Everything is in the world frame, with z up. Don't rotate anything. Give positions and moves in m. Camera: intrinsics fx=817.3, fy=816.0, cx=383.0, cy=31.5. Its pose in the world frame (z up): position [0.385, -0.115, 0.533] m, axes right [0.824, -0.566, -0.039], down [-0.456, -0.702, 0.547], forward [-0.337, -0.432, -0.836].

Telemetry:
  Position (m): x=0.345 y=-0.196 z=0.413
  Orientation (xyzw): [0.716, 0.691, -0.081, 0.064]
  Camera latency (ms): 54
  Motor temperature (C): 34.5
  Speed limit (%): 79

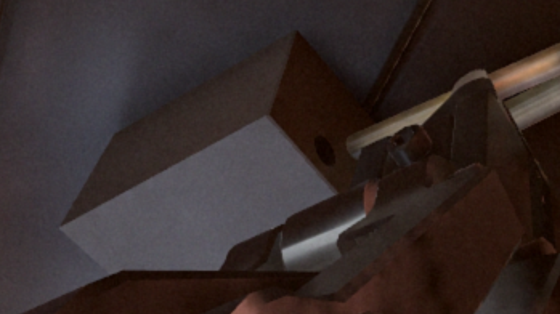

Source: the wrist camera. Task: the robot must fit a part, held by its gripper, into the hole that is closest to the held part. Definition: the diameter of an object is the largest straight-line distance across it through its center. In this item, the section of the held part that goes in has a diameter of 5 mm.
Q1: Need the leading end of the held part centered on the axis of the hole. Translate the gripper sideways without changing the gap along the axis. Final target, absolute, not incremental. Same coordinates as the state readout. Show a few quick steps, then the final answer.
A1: Now at x=0.345 y=-0.196 z=0.413
Move by x=0.000 y=0.006 z=0.006
x: 0.345 + 0.000 = 0.345
y: -0.196 + 0.006 = -0.190
z: 0.413 + 0.006 = 0.419
Answer: x=0.345 y=-0.190 z=0.419

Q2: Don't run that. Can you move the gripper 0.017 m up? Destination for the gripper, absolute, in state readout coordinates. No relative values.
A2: x=0.345 y=-0.196 z=0.430
